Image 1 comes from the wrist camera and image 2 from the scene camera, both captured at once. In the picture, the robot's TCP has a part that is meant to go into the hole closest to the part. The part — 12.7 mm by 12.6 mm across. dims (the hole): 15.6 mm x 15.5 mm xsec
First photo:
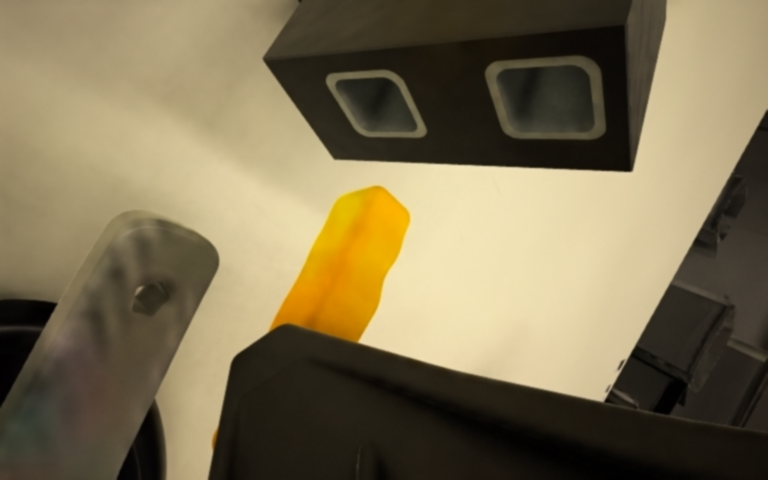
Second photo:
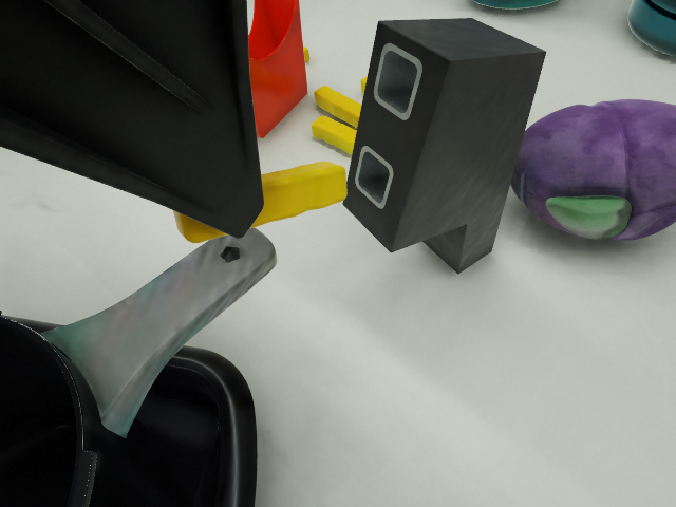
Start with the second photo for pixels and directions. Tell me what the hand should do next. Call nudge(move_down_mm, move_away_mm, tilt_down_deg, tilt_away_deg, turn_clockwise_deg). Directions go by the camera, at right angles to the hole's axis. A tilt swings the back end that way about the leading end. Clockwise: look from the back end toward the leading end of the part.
nudge(2.1, 8.9, 0, 0, 21)

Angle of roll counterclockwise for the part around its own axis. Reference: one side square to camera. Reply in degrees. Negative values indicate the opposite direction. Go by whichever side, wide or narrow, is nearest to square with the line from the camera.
-19

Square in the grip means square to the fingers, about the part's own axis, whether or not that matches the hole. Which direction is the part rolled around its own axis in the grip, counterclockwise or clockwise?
Counterclockwise
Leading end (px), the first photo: (380, 199)
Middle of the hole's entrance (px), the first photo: (376, 106)
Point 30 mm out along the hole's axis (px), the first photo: (316, 222)
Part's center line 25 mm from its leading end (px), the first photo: (326, 312)
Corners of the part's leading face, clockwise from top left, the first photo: (344, 188), (380, 178), (416, 211), (379, 218)
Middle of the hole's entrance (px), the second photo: (372, 177)
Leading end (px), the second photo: (339, 179)
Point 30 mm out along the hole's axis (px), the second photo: (303, 195)
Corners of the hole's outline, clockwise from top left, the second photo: (364, 148), (390, 170), (381, 205), (357, 183)
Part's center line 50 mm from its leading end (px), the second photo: (189, 217)
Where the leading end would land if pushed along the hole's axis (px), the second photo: (386, 167)
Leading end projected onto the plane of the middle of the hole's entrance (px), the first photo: (415, 124)

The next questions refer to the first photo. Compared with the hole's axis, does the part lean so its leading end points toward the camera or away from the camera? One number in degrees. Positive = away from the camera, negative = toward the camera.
0

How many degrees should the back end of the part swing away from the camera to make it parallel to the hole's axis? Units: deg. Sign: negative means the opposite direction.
0
